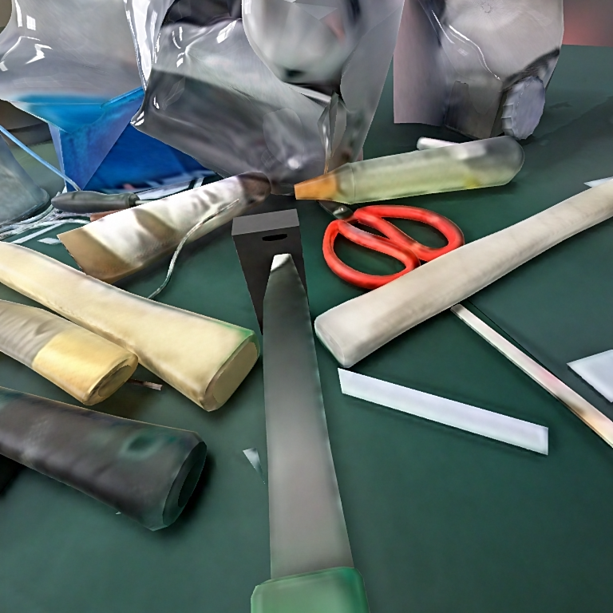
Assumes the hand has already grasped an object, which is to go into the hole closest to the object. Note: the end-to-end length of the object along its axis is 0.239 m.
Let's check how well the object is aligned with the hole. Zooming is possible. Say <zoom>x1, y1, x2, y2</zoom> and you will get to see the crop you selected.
<zoom>230, 210, 330, 310</zoom>
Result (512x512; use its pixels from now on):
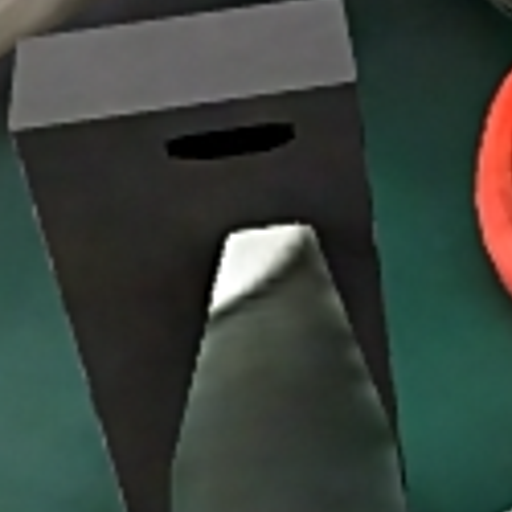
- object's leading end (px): (269, 234)
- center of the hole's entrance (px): (230, 143)
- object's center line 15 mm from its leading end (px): (281, 326)
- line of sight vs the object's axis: 34 degrees
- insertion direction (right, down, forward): [-0.12, -0.69, 0.71]
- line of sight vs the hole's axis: 31 degrees
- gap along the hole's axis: 2.1 mm
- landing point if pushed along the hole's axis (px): (268, 222)
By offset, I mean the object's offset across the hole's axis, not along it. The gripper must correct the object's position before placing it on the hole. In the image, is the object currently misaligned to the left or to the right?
To the right
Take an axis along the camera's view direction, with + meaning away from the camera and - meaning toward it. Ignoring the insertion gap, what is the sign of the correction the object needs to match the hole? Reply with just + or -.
-
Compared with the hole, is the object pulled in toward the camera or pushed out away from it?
Pushed out
